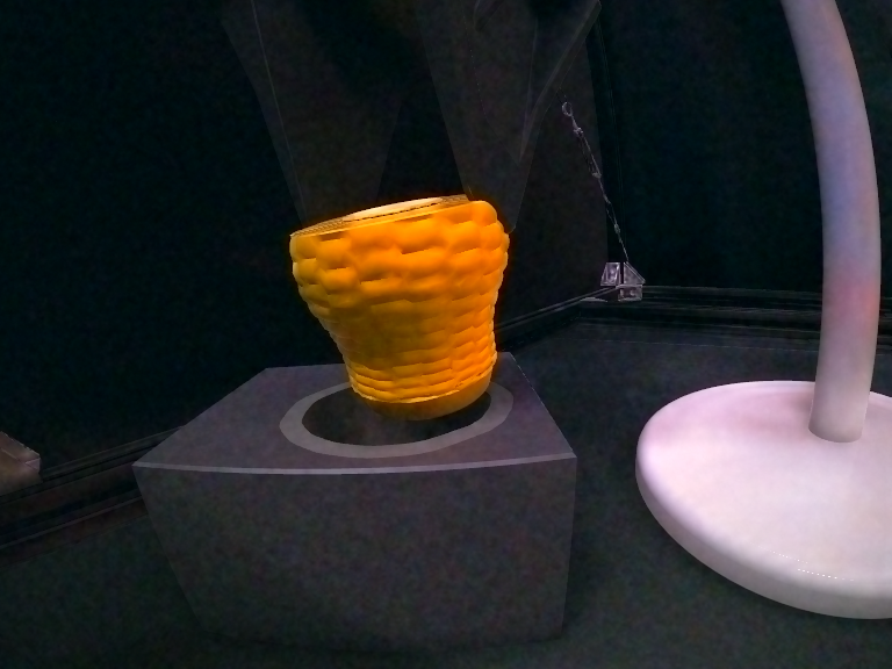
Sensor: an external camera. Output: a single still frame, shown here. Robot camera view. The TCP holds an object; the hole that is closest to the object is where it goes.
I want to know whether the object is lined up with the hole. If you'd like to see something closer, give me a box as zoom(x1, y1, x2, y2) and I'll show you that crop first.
zoom(250, 60, 740, 550)
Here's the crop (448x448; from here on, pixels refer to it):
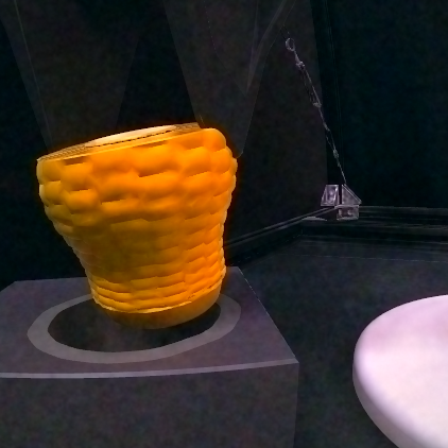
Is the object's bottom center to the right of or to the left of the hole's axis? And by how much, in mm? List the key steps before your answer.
Bottom at [163, 298], hole at [133, 315]
Gap along the axis ≈ 2.6 mm
Pushed straight in, it lands at [164, 309]
Its miss has a component of 30.7 px to the right
Scale that way ≈ 4.57 px/mm
Offset = 30.7 / 4.57 = 6.7 mm
=> 6.7 mm right
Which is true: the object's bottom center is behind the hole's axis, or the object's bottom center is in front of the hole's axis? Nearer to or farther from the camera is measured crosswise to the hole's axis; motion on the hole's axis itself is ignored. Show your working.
Bottom at [163, 298], hole at [133, 315]
Gap along the axis ≈ 2.6 mm
Pushed straight in, it lands at [164, 309]
Its miss has a component of 2.3 px away from the viewer
Scale that way ≈ 1.51 px/mm
Offset = 2.3 / 1.51 = 1.5 mm
=> Behind
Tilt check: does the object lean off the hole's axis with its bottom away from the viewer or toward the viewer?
Away
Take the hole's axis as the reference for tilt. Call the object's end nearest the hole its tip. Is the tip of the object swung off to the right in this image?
Yes.
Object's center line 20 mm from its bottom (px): [145, 211]
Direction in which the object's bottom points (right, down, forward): [0.16, 0.92, 0.36]
